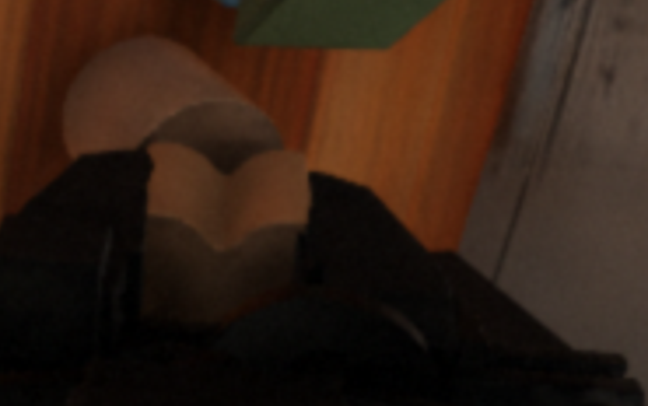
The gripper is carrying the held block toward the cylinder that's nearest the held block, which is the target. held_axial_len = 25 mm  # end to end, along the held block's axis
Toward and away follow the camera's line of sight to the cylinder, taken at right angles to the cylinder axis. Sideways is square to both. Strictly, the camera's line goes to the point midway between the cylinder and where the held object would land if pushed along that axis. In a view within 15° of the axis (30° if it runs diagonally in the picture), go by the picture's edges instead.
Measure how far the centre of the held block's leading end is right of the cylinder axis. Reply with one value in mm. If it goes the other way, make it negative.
-2.1
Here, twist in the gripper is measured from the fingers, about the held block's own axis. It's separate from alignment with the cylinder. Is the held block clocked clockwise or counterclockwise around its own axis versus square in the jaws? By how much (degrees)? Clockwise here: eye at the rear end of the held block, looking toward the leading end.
1 deg counterclockwise
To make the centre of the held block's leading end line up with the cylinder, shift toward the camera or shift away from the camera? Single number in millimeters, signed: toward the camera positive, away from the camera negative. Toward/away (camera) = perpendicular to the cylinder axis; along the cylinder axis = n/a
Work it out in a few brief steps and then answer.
Leading end at (222, 218), cylinder at (206, 182)
Gap along the axis ≈ 7.7 mm
Pushed straight on, it lands at (202, 197)
Its miss has a component of 7.9 px away from the camera
Scale that way ≈ 5.05 px/mm
Offset = 7.9 / 5.05 = 1.6 mm
Answer: 1.6
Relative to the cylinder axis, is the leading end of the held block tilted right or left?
right
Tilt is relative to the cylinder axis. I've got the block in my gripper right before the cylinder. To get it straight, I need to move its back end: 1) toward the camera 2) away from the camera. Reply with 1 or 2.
2
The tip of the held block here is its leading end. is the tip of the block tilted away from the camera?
yes
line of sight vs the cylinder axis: 36 deg
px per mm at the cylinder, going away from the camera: 5.1
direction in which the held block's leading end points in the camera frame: [0.00, -0.29, 0.96]
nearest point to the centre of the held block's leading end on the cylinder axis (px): (226, 203)
